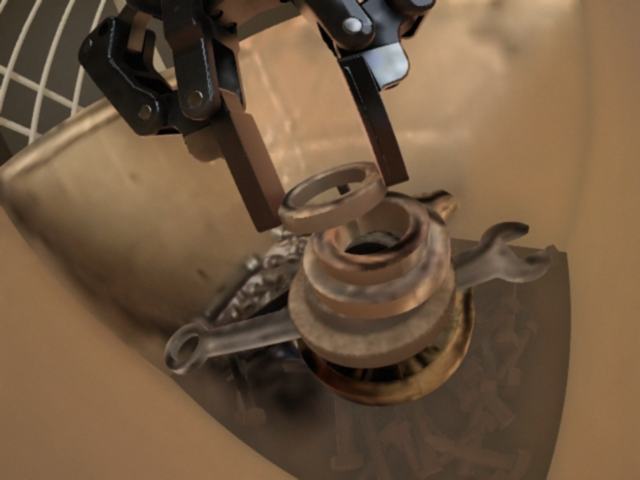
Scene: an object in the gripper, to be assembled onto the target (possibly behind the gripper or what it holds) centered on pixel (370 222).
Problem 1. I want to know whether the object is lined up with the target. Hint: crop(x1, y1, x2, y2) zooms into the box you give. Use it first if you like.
crop(200, 70, 510, 380)
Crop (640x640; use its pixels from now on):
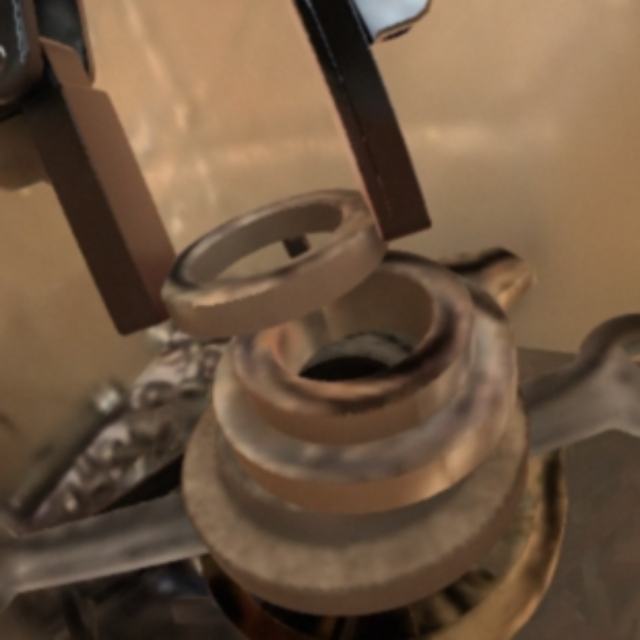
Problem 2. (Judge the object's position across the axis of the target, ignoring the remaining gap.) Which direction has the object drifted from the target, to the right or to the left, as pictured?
It has drifted to the left.
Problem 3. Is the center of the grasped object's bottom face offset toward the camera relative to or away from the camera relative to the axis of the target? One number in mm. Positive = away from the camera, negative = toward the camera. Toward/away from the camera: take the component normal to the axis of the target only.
12.6
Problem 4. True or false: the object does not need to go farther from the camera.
True
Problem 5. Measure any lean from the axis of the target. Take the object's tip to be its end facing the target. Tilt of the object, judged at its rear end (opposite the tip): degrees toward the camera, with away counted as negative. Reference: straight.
-8°
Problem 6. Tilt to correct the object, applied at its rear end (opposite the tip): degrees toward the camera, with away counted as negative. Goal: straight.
8°
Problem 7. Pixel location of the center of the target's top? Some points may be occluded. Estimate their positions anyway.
(351, 314)
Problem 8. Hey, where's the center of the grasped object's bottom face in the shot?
(277, 270)
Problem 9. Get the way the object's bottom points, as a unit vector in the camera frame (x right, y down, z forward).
[0.38, 0.80, 0.47]
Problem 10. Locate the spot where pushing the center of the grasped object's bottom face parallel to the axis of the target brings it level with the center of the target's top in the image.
(283, 287)
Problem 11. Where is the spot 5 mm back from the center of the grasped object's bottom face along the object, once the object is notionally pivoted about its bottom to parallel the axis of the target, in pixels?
(267, 243)
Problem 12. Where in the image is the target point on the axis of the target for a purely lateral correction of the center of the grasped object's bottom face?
(346, 296)
